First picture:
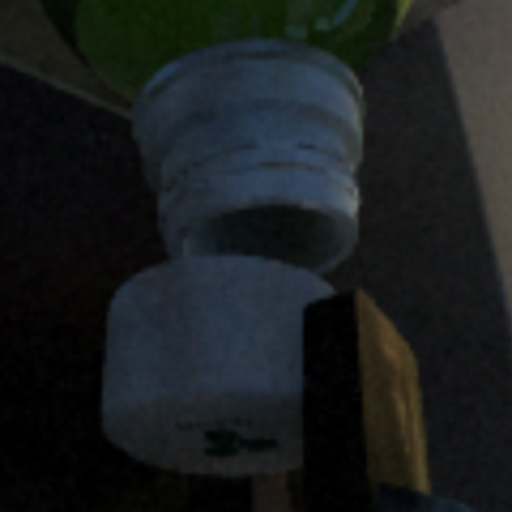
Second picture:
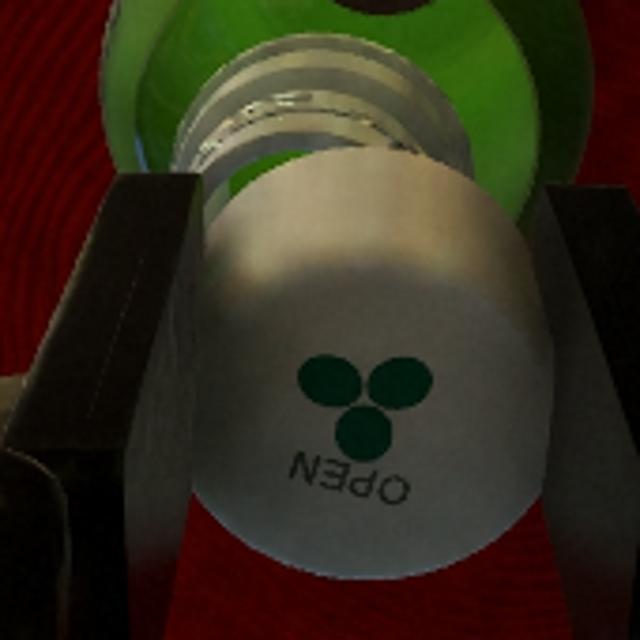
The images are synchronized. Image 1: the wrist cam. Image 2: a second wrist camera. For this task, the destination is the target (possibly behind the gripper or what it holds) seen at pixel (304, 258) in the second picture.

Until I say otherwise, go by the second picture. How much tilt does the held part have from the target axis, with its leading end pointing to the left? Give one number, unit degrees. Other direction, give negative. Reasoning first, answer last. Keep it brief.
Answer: Leading end at (363, 301)
10 mm back along its center line: (364, 367)
If it were straight, that would be at (357, 356)
The difference has a component of 9.0 px to the right
At about 12.74 px/mm, that's 9.0 / 12.74 = 0.7 mm
Its back end leans asin(0.7 / 10) = 4° that way, so its leading end points to the left
=> 4
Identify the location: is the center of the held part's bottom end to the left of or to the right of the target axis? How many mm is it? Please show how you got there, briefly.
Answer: Leading end at (363, 301), target at (304, 258)
Gap along the axis ≈ 7.5 mm
Pushed straight on, it lands at (367, 265)
Its miss has a component of 63.2 px to the right
Scale that way ≈ 10.91 px/mm
Offset = 63.2 / 10.91 = 5.8 mm
=> 5.8 mm right
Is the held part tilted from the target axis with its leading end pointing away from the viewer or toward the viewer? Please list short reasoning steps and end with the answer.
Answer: If it were straight, the held part would be seen about 25° from end-on
It's seen about 31° from end-on
Its back end leans 31 - 25 = 6° away from the viewer, so its leading end points toward the viewer
=> Toward
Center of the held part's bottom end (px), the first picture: (227, 311)
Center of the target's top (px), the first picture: (263, 248)
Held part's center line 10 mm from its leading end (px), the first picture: (226, 383)
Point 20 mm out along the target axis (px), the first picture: (279, 393)
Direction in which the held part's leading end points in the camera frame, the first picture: [0.01, -0.78, 0.62]
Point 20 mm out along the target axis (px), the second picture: (280, 362)
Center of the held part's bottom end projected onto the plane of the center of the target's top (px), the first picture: (222, 259)
